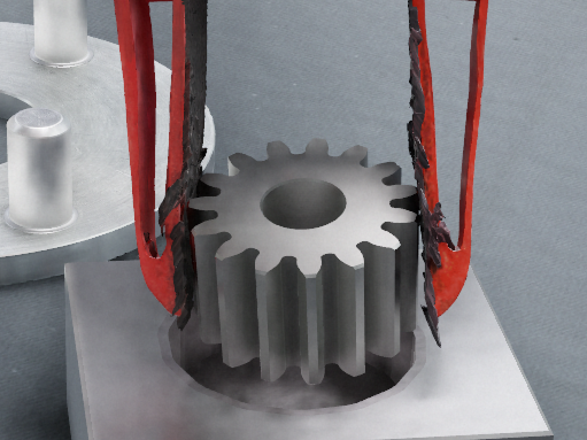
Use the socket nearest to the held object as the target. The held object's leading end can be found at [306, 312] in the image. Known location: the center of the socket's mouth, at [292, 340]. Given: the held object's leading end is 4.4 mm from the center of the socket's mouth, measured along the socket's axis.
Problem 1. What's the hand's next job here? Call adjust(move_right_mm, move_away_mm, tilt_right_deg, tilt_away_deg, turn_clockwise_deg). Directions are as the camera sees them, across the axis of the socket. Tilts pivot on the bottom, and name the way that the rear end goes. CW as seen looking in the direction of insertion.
adjust(-2.4, -3.3, 4, 8, 0)
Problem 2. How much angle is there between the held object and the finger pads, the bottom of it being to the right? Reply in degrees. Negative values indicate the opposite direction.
0
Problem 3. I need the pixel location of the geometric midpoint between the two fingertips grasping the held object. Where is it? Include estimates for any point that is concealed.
[302, 309]
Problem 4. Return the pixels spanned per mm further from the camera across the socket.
2.8
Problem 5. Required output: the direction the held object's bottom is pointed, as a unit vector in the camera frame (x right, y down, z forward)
[0.05, 0.74, 0.67]
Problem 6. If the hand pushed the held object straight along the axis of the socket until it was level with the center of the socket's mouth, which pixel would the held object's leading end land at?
[305, 332]
